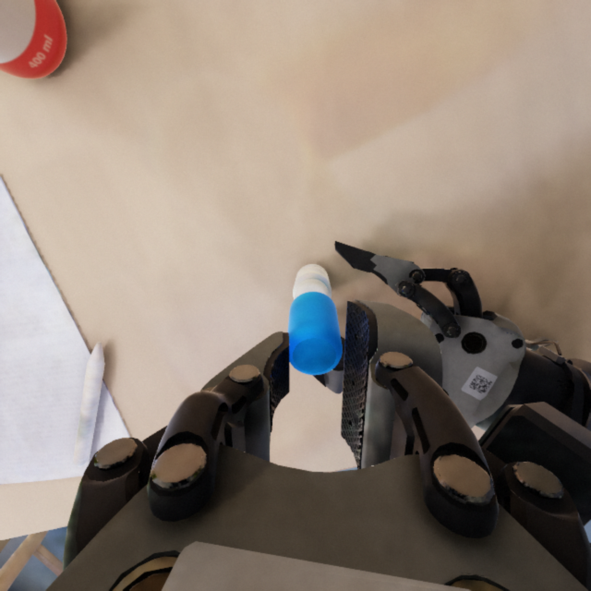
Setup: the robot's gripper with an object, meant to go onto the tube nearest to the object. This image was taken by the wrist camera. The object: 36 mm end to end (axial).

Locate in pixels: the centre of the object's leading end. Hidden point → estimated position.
(312, 312)

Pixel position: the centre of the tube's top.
(312, 300)

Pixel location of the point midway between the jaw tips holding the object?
(316, 343)

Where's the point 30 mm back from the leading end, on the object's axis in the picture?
(314, 347)

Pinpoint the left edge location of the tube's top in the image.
(294, 300)

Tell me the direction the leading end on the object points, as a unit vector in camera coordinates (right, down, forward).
[0.04, -0.46, 0.89]

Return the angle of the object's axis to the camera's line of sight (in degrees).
30.5°

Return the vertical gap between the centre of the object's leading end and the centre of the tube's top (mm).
25.4 mm

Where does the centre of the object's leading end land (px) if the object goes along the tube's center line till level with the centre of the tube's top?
(312, 299)

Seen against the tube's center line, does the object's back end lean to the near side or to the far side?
Far side

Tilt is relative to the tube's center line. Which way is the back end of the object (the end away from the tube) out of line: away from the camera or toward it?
Away from the camera

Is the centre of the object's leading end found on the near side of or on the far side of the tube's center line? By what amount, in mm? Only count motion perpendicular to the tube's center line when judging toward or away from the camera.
Near side, 0.6 mm
